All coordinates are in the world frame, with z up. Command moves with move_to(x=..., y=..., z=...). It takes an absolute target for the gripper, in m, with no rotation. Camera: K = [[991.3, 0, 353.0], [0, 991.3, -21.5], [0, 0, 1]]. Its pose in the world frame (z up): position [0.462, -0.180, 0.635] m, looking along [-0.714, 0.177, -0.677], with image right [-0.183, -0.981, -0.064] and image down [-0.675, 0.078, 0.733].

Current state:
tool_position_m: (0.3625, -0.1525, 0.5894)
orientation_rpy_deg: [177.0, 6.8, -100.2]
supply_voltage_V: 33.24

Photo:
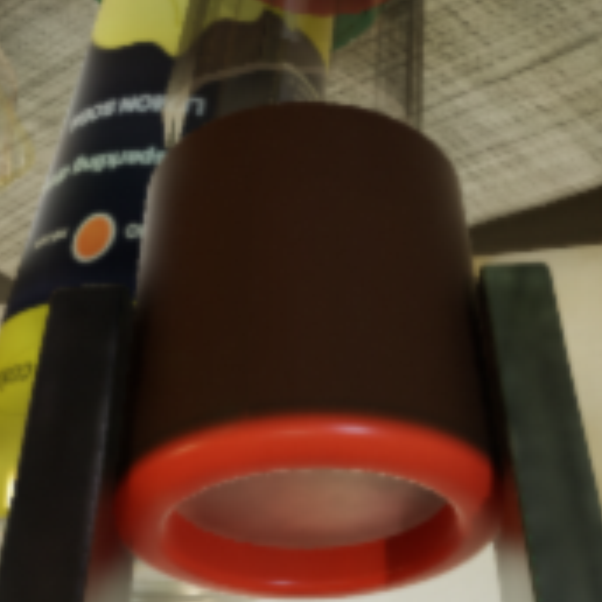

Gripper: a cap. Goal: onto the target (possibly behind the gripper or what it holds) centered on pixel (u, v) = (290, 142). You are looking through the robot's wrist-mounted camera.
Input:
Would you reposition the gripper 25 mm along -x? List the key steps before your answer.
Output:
Now at (0.3625, -0.1525, 0.5894)
Move by (-0.0250, 0.0000, 0.0000)
x: 0.3625 - 0.0250 = 0.3375
y: -0.1525 + 0.0000 = -0.1525
z: 0.5894 + 0.0000 = 0.5894
Answer: move_to(x=0.3375, y=-0.1525, z=0.5894)
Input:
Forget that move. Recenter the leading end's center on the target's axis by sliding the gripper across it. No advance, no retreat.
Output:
move_to(x=0.3648, y=-0.1502, z=0.5894)
